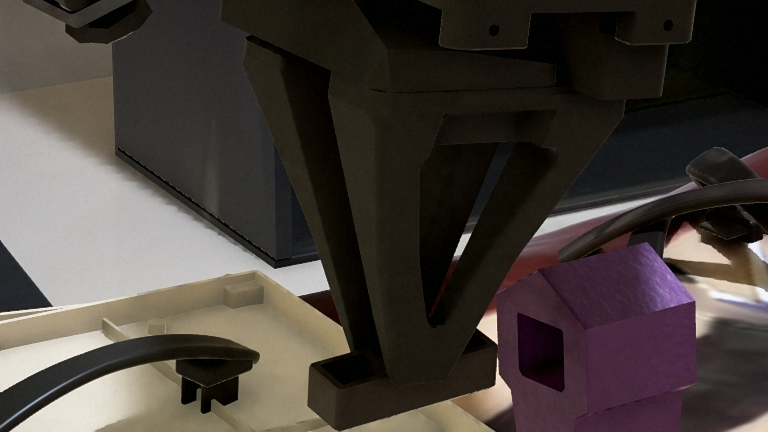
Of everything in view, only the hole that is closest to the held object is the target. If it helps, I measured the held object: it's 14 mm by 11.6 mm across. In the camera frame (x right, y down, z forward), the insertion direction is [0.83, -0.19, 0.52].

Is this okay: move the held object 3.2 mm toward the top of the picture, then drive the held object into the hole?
Not yet. That move goes the wrong way. Turn the held object 12° counterclockwise, as seen from its back end. Move the held object 3.2 mm toward the bottom of the picture. Then push it straight in.

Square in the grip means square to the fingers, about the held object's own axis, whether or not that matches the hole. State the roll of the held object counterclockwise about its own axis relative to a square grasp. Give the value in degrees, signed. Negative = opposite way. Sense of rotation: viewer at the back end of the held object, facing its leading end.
-8

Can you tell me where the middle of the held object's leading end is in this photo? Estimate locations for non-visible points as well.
(482, 353)

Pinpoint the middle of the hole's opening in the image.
(540, 352)

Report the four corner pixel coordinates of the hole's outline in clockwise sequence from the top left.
(516, 311), (563, 330), (564, 394), (518, 374)

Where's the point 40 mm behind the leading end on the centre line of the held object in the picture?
(336, 395)

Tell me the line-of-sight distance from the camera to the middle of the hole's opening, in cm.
69.5 cm

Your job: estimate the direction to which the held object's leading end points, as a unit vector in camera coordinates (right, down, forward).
[0.84, -0.21, 0.50]

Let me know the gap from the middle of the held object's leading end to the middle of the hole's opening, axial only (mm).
15.1 mm
